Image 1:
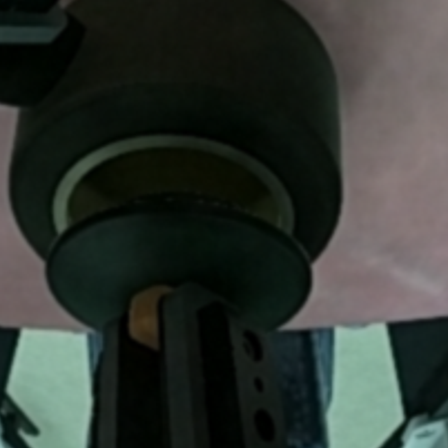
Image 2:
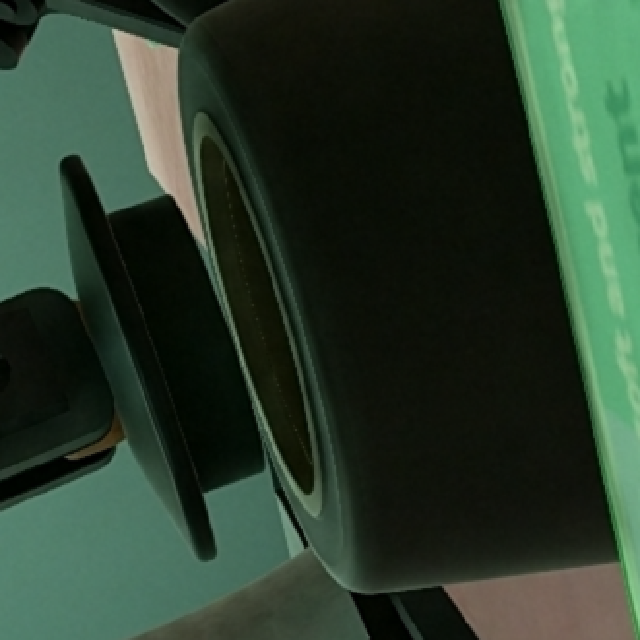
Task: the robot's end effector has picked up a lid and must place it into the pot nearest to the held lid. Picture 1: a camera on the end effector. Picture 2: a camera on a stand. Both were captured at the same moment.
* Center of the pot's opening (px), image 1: (172, 229)
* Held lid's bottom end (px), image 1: (180, 248)
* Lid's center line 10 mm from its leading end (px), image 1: (178, 283)
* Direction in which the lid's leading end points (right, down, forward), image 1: [0.04, -0.65, 0.75]
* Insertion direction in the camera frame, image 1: [0.05, -0.61, 0.79]
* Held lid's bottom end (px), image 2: (216, 333)
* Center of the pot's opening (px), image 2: (254, 316)
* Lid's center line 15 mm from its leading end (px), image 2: (117, 367)
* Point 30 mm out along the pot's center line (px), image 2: (54, 374)
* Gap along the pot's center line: 6.2 mm
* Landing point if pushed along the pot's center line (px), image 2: (257, 321)
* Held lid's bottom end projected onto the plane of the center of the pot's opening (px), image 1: (181, 229)
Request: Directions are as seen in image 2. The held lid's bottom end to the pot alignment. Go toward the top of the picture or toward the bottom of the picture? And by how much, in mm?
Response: Up, 0.8 mm
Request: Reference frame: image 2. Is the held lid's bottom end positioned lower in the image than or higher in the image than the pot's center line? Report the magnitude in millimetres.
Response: Lower, 0.8 mm
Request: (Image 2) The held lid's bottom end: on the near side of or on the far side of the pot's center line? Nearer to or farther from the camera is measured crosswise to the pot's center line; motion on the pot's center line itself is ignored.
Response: Near side
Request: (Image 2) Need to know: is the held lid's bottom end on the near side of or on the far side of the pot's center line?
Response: Near side
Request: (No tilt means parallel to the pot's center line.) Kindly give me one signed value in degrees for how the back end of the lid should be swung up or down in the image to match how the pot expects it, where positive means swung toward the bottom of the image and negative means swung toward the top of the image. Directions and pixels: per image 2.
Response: -3°
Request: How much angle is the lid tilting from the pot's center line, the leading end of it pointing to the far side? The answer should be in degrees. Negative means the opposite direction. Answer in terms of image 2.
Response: -1
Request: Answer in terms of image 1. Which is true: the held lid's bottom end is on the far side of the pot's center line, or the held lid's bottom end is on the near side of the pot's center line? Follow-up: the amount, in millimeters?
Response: Near side, 0.3 mm
